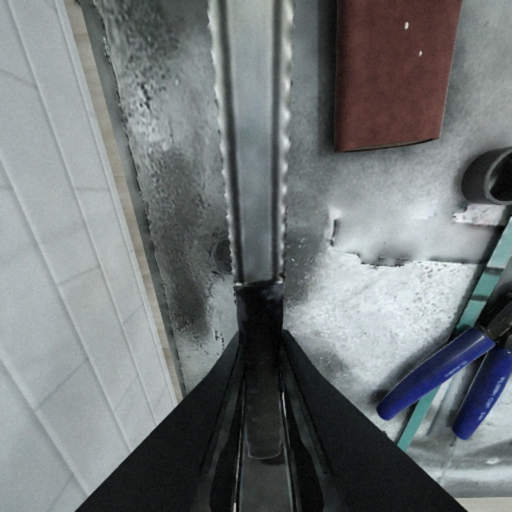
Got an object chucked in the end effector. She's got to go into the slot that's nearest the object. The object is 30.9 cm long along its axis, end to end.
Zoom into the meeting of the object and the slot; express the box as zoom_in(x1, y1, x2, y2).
zoom_in(160, 332, 340, 512)
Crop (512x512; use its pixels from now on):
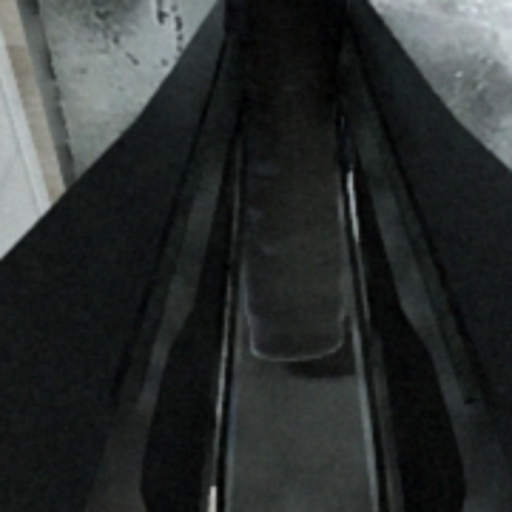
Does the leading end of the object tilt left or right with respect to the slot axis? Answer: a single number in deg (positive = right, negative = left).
0
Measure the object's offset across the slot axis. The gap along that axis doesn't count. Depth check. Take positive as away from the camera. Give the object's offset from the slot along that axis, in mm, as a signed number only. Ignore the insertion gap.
-7.9
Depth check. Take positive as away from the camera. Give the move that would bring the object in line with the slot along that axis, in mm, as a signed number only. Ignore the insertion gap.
+7.9
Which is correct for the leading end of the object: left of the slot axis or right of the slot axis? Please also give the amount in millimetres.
8.0 mm left
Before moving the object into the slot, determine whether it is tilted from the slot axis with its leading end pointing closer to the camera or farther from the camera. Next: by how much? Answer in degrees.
6° farther
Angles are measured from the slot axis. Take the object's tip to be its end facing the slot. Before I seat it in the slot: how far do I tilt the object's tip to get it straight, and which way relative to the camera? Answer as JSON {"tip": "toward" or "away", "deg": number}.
{"tip": "toward", "deg": 6}
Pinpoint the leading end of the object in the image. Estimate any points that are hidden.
[296, 346]
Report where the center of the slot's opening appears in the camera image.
[331, 345]
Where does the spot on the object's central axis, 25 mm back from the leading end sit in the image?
[295, 287]
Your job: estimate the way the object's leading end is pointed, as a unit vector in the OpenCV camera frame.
[0.03, 0.91, 0.41]
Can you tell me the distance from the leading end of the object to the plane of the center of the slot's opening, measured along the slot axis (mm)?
14.8
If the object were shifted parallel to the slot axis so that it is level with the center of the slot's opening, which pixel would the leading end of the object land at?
[296, 385]
